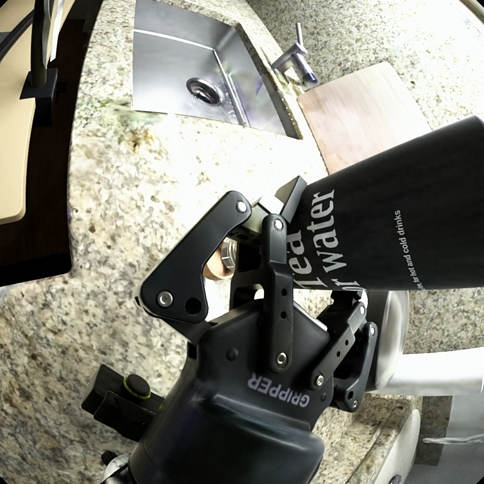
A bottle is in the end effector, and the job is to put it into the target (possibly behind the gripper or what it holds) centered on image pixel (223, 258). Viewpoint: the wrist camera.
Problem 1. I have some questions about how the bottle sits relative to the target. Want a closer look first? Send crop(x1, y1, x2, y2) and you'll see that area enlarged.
crop(160, 150, 370, 360)
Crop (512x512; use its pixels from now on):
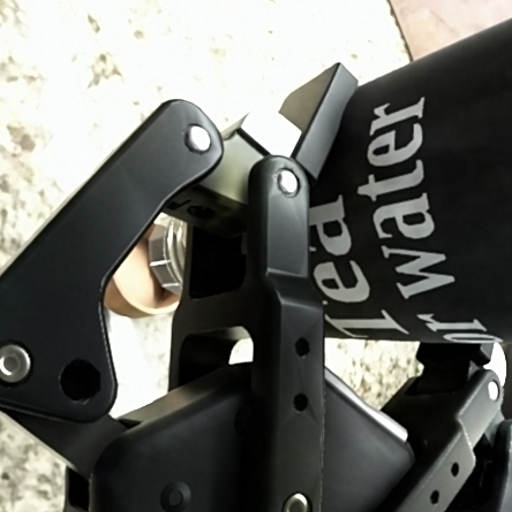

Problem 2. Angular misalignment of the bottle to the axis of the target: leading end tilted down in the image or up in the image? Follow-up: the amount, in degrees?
Up, 3.9 deg

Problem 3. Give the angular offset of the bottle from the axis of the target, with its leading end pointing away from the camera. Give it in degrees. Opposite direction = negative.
10.3
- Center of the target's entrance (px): (154, 265)
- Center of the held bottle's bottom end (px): (191, 251)
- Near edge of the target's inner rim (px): (117, 278)
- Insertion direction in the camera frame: [-0.59, 0.24, 0.77]
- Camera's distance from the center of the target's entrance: 26.8 cm
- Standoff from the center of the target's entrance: 29.6 mm
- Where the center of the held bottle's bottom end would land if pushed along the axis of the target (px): (155, 264)
